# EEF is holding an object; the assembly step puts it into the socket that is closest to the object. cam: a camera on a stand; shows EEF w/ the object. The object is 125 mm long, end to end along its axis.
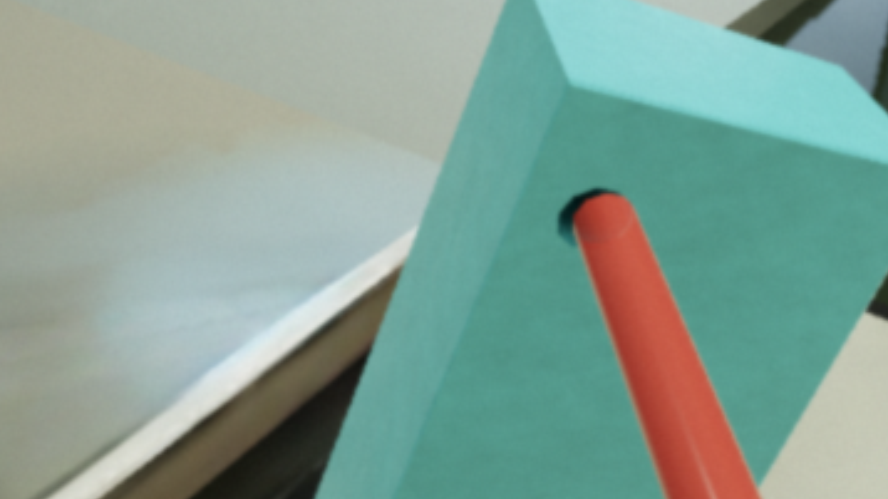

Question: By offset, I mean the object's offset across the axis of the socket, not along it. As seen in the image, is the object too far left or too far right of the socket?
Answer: Too far right
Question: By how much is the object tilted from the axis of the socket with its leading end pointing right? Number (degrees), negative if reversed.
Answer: 0
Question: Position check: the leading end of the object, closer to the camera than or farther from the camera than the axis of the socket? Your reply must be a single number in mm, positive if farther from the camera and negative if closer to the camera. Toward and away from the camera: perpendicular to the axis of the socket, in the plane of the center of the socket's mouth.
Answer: -2
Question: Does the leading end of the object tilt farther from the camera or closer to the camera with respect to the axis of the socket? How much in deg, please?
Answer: 1° closer
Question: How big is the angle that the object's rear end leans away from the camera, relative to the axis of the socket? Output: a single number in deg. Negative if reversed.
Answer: +1
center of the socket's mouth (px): [594, 219]
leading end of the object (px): [603, 219]
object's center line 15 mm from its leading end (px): [650, 337]
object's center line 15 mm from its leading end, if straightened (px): [648, 334]
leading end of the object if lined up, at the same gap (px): [602, 240]
